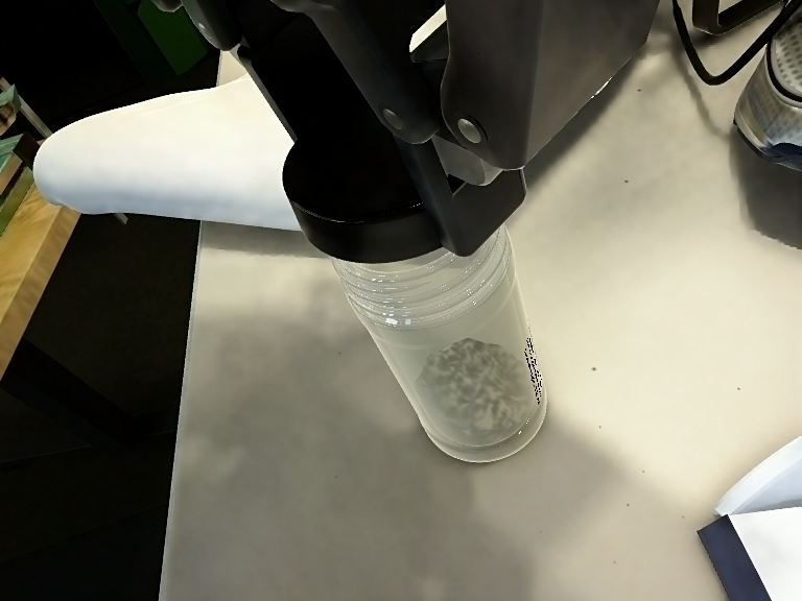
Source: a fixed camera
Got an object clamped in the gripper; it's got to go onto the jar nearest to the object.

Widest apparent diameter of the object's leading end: 204 px
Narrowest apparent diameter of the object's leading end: 126 px
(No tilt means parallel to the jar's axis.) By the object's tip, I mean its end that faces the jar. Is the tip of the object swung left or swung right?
It's swung left.
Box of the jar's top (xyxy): [328, 160, 489, 279]
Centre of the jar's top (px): (407, 215)
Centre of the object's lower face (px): (395, 190)
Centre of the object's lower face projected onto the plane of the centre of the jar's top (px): (405, 215)
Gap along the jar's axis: 8.5 mm
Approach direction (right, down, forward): [0.30, 0.61, 0.73]
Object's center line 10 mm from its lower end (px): (386, 157)
